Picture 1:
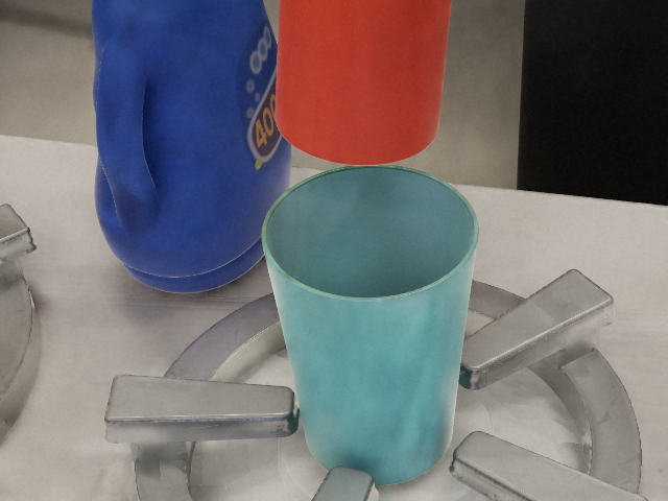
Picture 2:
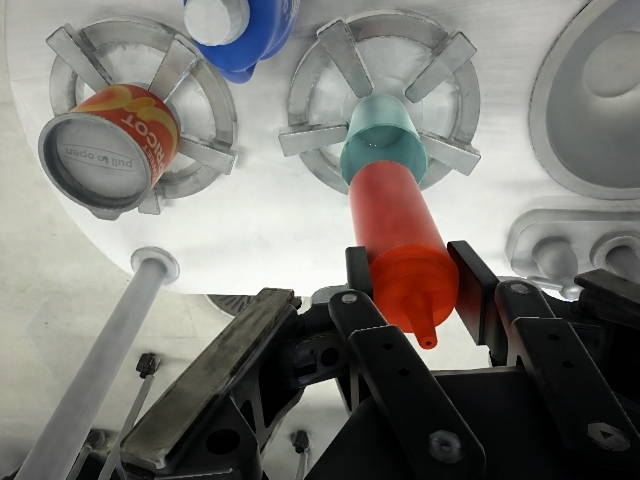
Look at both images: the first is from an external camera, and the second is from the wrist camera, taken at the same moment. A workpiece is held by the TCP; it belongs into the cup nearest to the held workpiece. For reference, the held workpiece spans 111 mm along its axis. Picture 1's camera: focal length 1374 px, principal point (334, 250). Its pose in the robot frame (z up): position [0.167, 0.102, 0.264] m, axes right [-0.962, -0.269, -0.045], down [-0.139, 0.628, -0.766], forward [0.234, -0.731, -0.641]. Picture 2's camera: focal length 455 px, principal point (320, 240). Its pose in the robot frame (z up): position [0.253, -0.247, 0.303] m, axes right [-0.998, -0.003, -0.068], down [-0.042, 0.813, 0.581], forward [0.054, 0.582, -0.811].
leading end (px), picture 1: (356, 124)
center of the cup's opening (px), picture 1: (369, 228)
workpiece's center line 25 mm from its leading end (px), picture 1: (364, 17)
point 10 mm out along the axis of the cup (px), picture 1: (368, 193)
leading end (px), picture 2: (382, 191)
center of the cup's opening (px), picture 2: (383, 165)
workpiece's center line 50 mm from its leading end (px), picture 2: (397, 240)
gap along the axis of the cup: 2.90 cm
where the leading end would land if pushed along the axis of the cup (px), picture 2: (380, 166)
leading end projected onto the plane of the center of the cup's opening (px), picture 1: (361, 229)
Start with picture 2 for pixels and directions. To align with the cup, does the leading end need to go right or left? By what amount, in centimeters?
right, 0.19 cm
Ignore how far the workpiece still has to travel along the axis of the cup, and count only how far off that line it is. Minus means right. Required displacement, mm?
-1.9 mm
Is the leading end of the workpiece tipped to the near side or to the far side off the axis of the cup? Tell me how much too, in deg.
far side, 5°
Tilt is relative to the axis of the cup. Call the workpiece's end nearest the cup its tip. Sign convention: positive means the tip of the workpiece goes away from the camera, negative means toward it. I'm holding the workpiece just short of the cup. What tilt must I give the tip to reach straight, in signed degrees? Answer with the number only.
-5
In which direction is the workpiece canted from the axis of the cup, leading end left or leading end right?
left
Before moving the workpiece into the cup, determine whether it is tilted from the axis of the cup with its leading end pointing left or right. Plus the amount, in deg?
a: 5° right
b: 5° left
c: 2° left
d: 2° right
b
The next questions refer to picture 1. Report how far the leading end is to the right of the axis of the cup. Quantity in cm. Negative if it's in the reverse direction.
-0.19
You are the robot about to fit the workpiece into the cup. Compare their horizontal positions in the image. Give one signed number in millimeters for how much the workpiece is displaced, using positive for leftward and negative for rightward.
+1.9 mm
